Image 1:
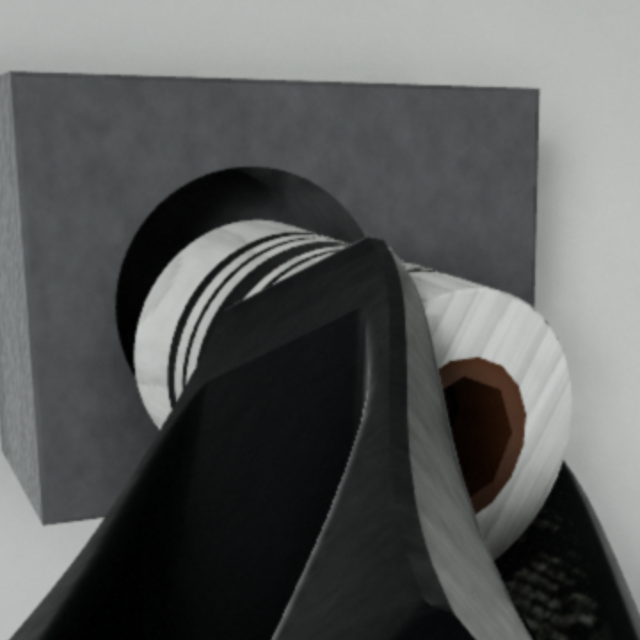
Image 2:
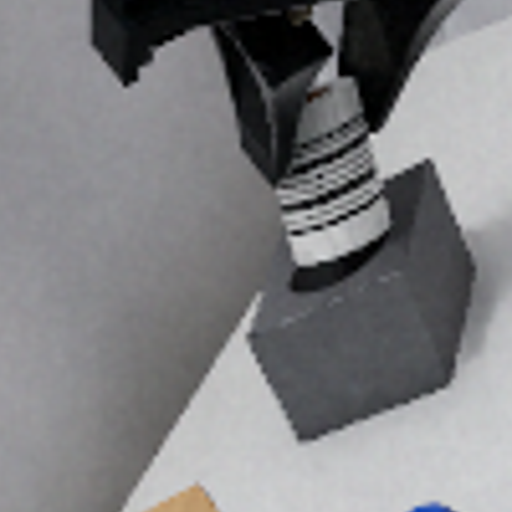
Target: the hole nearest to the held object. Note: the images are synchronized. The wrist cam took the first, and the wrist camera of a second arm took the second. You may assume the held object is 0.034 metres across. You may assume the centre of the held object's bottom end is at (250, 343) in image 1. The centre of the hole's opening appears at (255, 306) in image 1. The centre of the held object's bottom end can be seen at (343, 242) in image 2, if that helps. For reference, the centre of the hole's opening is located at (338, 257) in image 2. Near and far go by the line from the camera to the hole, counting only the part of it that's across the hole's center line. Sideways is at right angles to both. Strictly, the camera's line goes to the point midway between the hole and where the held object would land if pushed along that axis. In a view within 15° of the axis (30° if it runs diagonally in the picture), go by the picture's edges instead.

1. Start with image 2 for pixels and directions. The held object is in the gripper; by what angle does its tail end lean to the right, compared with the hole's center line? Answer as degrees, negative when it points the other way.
+9

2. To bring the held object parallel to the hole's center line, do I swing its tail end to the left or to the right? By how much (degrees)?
Left, 9°

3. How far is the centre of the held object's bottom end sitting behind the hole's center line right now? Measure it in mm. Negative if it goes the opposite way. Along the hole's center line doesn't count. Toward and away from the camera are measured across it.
-4

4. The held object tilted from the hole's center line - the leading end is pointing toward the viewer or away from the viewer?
Toward

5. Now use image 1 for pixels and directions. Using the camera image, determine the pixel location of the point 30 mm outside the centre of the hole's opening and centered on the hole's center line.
(333, 338)

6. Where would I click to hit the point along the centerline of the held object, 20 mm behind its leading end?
(329, 381)

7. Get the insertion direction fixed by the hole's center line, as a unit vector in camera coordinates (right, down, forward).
[-0.46, -0.20, 0.87]

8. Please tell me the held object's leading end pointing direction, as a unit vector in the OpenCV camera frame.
[-0.62, -0.28, 0.74]

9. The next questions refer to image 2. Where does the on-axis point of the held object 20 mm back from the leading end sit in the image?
(326, 181)

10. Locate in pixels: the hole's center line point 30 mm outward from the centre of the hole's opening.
(302, 177)

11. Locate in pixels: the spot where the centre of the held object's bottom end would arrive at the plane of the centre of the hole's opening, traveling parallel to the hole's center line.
(349, 255)

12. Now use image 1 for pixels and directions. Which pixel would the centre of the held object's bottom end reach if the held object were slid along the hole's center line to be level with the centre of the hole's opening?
(239, 338)

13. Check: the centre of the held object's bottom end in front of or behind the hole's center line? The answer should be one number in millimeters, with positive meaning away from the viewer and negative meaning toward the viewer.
0

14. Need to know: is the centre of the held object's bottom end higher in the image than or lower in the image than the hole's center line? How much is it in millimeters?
Lower, 5 mm

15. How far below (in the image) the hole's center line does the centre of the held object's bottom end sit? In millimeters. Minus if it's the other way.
+5
